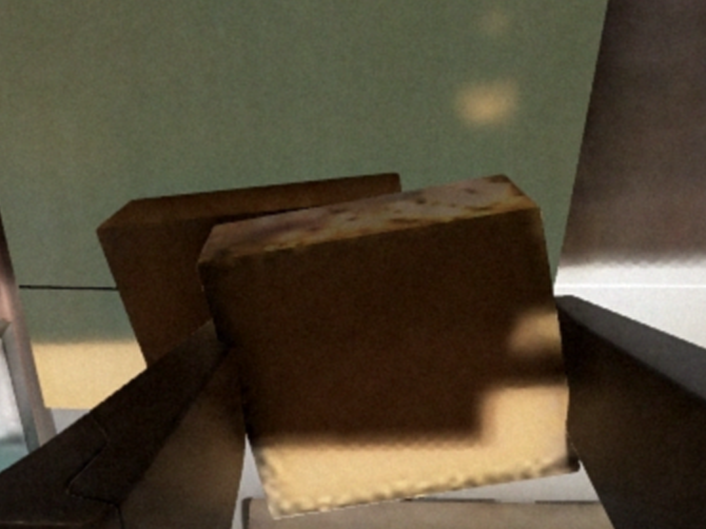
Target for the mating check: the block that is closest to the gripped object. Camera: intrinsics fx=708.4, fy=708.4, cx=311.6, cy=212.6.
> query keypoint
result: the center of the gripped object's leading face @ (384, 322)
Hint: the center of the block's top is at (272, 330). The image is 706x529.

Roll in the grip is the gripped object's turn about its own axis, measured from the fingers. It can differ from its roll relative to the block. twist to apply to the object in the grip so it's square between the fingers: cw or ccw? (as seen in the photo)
cw
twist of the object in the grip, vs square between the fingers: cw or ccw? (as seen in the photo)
ccw
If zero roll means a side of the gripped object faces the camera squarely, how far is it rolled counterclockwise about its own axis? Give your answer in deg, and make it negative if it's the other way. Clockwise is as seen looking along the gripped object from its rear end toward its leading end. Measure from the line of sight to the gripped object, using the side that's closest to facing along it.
2.5
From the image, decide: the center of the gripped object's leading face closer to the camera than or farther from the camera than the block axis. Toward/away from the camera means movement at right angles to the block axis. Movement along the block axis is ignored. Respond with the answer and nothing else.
Closer
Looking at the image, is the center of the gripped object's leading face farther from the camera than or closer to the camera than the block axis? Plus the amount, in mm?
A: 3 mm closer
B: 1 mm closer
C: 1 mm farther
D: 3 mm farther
A
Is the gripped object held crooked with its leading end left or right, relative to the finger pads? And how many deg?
Right, 1.5°
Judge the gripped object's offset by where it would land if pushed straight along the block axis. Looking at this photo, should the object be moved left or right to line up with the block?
It should be moved left.
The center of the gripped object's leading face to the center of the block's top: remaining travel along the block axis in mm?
3 mm
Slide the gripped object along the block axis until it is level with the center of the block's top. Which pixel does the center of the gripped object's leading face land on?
(383, 311)
